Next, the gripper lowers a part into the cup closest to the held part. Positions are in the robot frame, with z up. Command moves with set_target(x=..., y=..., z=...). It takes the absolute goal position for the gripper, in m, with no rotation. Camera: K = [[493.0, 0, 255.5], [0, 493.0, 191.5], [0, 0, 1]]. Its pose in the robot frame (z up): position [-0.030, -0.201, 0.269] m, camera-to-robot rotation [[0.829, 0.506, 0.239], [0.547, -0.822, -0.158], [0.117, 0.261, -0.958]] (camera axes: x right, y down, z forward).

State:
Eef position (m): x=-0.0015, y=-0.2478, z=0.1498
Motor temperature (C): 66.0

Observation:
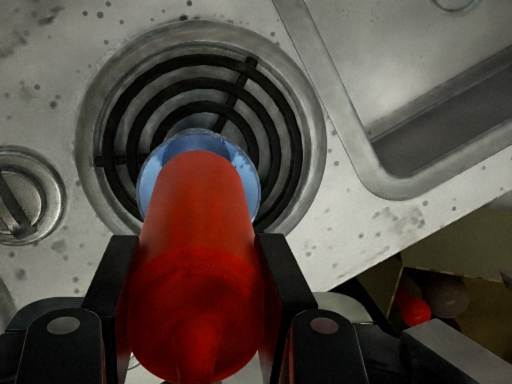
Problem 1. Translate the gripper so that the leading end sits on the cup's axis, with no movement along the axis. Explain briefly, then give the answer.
Now at x=-0.0015, y=-0.2478, z=0.1498
Move by x=0.0013, y=-0.0017, z=0.0000
x: -0.0015 + 0.0013 = -0.0002
y: -0.2478 - 0.0017 = -0.2495
z: 0.1498 + 0.0000 = 0.1498
Answer: set_target(x=-0.0002, y=-0.2495, z=0.1498)

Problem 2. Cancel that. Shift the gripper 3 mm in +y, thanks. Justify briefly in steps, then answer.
Now at x=-0.0015, y=-0.2478, z=0.1498
Move by x=0.0000, y=0.0030, z=0.0000
x: -0.0015 + 0.0000 = -0.0015
y: -0.2478 + 0.0030 = -0.2448
z: 0.1498 + 0.0000 = 0.1498
Answer: set_target(x=-0.0015, y=-0.2448, z=0.1498)
